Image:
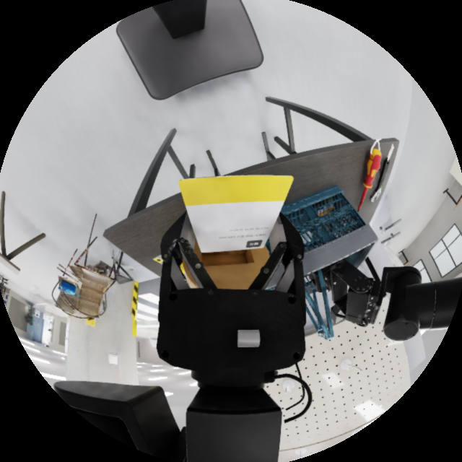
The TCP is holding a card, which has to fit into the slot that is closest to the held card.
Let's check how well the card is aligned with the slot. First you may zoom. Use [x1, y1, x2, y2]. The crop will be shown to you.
[160, 120, 350, 310]
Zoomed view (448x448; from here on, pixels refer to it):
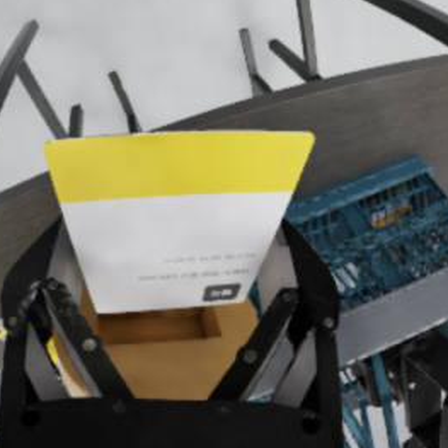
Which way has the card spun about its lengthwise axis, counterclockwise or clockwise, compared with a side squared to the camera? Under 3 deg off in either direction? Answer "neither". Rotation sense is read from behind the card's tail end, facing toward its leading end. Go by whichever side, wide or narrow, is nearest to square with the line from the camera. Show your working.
Across its leading end, its midline runs from [97, 285] to [237, 275]
Square to the camera, that would run from [97, 277] to [238, 283]
So it's rolled about 7° counterclockwise
Answer: Counterclockwise
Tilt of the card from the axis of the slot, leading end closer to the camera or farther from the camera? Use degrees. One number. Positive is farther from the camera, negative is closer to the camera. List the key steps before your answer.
If it were straight, the card would be seen about 39° from end-on
It's seen about 28° from end-on
Its tail end leans 39 - 28 = 11° closer to the camera, so its leading end points farther from the camera
Answer: 11
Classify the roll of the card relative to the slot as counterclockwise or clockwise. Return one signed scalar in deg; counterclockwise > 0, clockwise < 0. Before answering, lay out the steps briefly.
Across its leading end, its midline runs from [97, 285] to [237, 275]
Matched to the slot, that would run from [97, 288] to [236, 272]
So it's rolled about 3° clockwise
Answer: -3
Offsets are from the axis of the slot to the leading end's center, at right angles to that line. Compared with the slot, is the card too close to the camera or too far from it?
Too close
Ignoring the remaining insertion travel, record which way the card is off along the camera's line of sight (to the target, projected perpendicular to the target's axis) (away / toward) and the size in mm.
Toward, 4.2 mm
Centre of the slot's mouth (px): [158, 318]
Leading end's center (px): [168, 280]
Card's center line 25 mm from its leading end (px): [169, 253]
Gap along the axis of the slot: 41.5 mm
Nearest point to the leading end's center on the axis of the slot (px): [168, 273]
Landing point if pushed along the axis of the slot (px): [157, 324]
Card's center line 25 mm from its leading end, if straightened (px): [175, 245]
